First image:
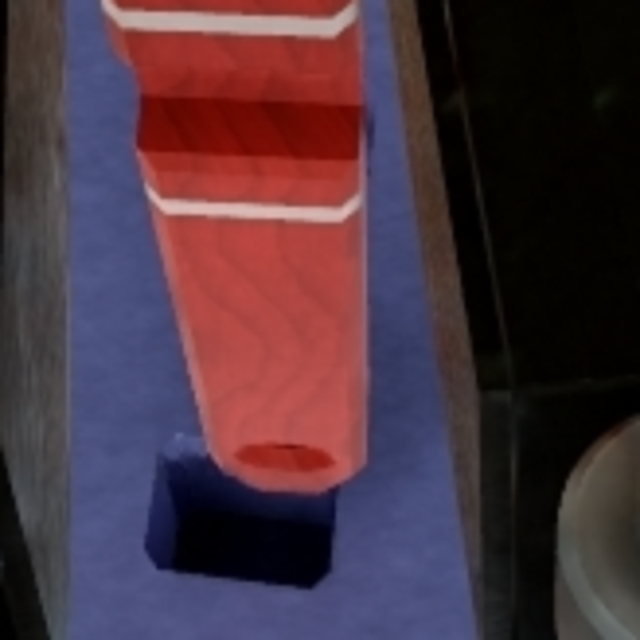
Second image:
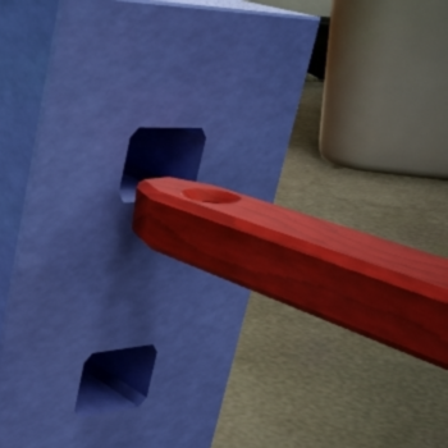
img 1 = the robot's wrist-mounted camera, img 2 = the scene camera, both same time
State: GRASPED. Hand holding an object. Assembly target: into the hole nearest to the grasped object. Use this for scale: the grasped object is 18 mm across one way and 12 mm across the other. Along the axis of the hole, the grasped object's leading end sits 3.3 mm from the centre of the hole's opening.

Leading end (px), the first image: (292, 443)
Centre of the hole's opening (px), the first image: (242, 510)
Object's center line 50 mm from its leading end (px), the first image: (276, 312)
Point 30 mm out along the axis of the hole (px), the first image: (225, 424)
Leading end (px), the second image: (148, 204)
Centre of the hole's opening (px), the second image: (163, 164)
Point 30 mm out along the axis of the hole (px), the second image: (271, 208)
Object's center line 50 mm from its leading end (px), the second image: (345, 275)
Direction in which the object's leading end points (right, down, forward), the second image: [-0.53, -0.30, 0.79]
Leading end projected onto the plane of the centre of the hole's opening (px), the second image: (137, 199)
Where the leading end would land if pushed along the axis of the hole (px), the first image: (293, 452)
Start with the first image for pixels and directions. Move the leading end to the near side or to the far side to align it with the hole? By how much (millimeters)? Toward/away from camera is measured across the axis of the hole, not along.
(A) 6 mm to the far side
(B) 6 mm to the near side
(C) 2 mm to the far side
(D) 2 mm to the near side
B
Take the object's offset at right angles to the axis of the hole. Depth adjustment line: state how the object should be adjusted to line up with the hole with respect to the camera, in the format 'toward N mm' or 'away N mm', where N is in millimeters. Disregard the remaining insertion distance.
toward 6 mm
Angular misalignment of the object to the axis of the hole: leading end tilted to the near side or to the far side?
Far side
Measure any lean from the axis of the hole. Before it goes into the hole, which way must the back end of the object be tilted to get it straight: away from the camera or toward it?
The back end must be tilted 3.9° away from the camera.
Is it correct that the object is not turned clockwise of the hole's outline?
Yes
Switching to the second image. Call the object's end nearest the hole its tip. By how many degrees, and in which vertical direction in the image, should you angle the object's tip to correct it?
3.3° up
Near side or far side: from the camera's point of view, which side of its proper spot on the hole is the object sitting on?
Near side
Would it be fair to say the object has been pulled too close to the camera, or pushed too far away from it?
pulled
